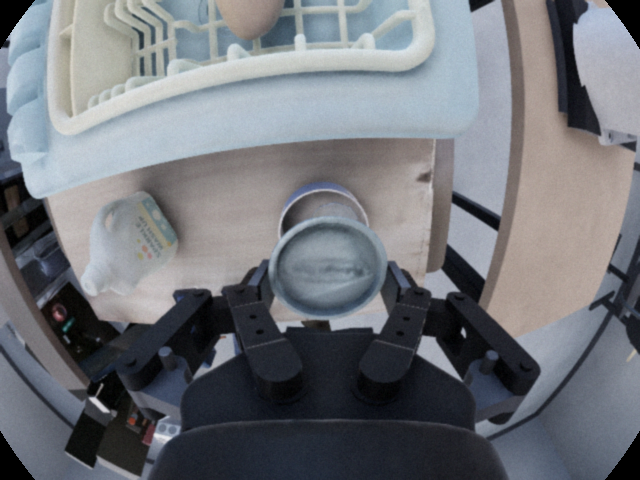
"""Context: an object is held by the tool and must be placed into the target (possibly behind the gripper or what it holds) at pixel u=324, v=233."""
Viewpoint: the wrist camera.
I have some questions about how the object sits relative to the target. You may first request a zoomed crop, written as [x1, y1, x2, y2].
[220, 170, 400, 350]
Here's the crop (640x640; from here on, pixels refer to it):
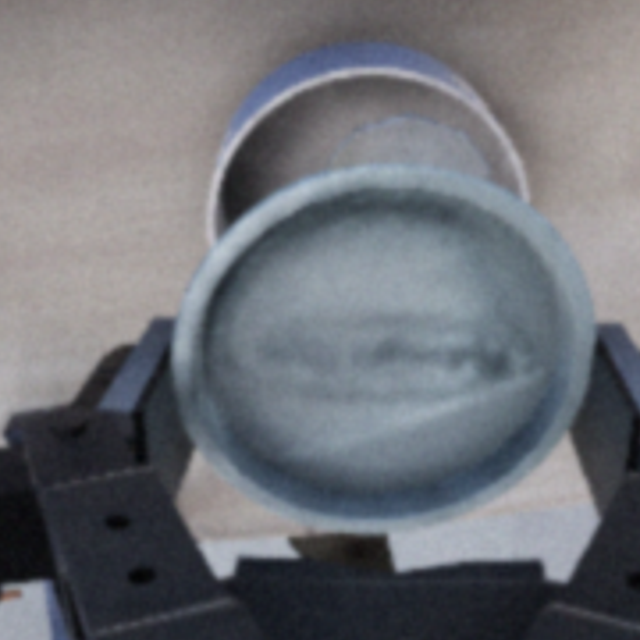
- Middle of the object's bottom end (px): (382, 344)
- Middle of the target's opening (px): (370, 226)
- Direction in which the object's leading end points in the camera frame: [-0.08, -0.40, 0.91]
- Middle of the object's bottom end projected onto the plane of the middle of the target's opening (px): (367, 254)
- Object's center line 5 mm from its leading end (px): (386, 360)
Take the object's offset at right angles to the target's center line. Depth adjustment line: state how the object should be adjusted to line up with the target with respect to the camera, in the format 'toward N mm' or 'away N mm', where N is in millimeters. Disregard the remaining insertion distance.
toward 6 mm
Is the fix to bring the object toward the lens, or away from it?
Toward the lens, 6 mm.
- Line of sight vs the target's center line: 24°
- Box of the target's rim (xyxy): [215, 75, 523, 358]
